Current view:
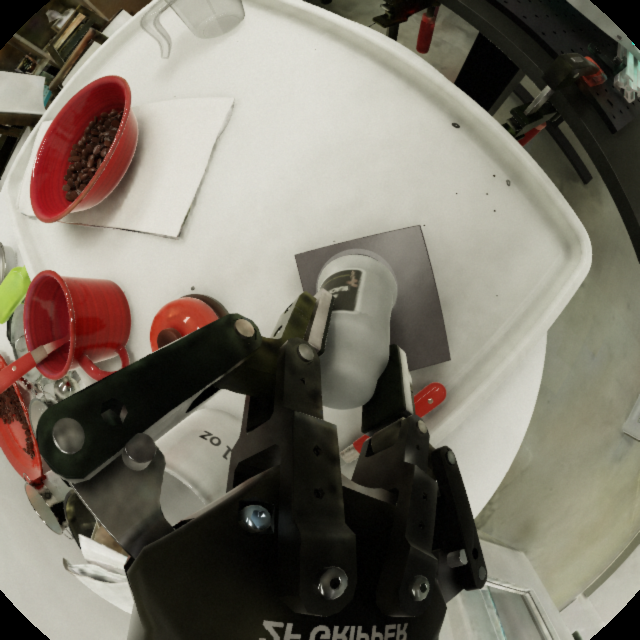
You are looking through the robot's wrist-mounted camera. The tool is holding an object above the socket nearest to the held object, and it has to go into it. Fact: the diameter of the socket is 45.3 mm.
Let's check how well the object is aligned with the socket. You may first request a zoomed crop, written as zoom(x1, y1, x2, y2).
zoom(220, 90, 540, 410)
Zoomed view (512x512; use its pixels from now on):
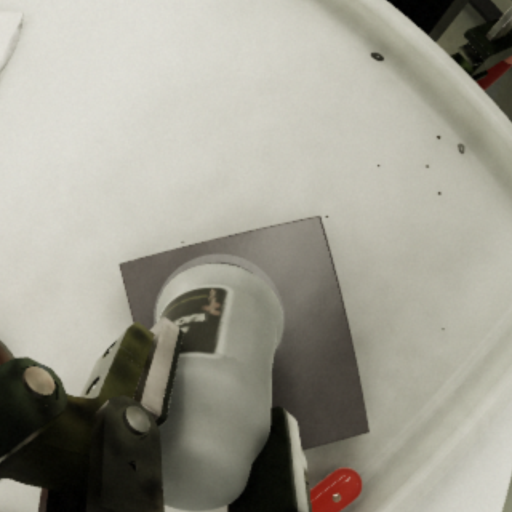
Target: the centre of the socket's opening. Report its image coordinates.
[219, 319]
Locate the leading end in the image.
[219, 319]
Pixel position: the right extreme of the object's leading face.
[282, 324]
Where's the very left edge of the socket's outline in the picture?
[161, 319]
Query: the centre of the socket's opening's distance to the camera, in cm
18.2 cm
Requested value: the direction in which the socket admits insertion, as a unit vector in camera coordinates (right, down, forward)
[0.09, -0.08, 0.99]
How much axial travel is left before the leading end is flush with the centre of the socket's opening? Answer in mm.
Unclear when looking along the axis: roughly 16 to 36 mm. A look from the side would settle it.
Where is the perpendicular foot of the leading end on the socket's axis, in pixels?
[221, 317]
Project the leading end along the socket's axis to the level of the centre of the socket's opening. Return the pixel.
[217, 320]
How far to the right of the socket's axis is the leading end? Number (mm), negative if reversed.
-0.6
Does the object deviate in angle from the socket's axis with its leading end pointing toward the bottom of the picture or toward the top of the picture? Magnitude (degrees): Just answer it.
Up, 34°
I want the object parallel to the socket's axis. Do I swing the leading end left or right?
Left
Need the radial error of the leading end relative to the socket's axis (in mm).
0.8 mm
